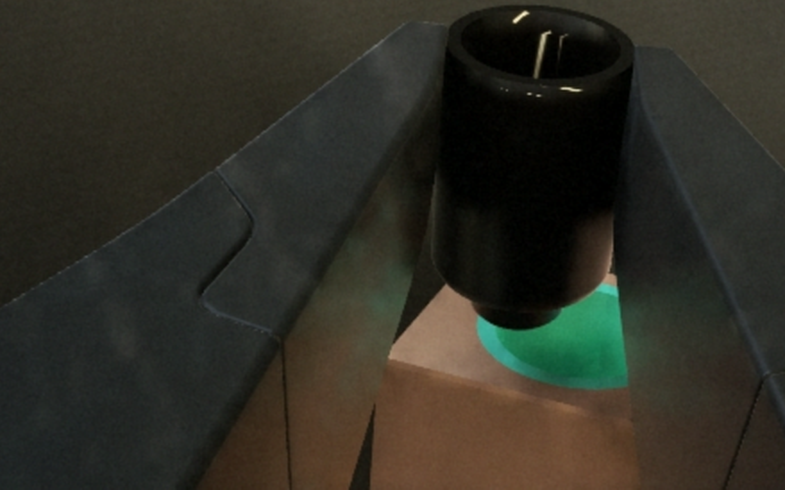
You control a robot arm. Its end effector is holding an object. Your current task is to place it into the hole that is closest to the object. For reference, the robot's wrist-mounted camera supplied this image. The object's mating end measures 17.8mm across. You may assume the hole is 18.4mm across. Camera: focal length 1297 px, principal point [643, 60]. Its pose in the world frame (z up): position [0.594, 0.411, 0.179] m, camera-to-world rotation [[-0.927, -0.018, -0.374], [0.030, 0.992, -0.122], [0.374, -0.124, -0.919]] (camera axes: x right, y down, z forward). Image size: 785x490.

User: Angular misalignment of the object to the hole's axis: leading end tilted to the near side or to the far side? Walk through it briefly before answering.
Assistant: Leading end at [517, 304]
20 mm back along its center line: [533, 132]
If it were straight, that would be at [536, 122]
The difference has a component of 8.6 px to the near side
At about 3.98 px/mm, that's 8.6 / 3.98 = 2.2 mm
Its back end leans asin(2.2 / 20) = 6° that way, so its leading end points to the far side
Final answer: Far side
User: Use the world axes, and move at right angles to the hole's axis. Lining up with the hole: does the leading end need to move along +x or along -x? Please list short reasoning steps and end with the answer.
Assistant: Move right ≈ 6.8 mm, along [-0.94, 0.14, 0.31]
Move to the far side ≈ 7.5 mm, along [-0.34, -0.44, -0.83]
x: 6.8 × -0.94 + 7.5 × -0.34 = -8.9 mm
Final answer: -x
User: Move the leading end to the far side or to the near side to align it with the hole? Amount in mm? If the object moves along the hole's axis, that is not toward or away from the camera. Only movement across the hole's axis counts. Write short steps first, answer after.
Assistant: Leading end at [517, 304], hole at [579, 330]
Gap along the axis ≈ 6.7 mm
Pushed straight in, it lands at [511, 361]
Its miss has a component of 38.0 px to the near side
Scale that way ≈ 5.07 px/mm
Offset = 38.0 / 5.07 = 7.5 mm
Final answer: 7.5 mm to the far side
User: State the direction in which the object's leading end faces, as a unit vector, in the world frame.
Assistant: [-0.07, 0.84, -0.55]
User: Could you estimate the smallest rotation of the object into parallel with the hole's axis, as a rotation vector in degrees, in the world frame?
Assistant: [6, -1, -2]
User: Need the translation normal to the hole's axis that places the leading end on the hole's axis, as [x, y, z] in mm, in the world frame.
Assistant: [-9.0, -2.4, -4.1]
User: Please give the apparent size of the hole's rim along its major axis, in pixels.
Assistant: 169
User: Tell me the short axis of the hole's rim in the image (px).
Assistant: 89
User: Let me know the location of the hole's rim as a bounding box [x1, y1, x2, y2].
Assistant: [495, 287, 663, 378]
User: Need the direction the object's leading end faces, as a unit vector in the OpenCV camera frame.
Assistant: [-0.12, 0.90, 0.42]
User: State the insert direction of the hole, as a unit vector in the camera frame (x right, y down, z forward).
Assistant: [-0.12, 0.94, 0.32]
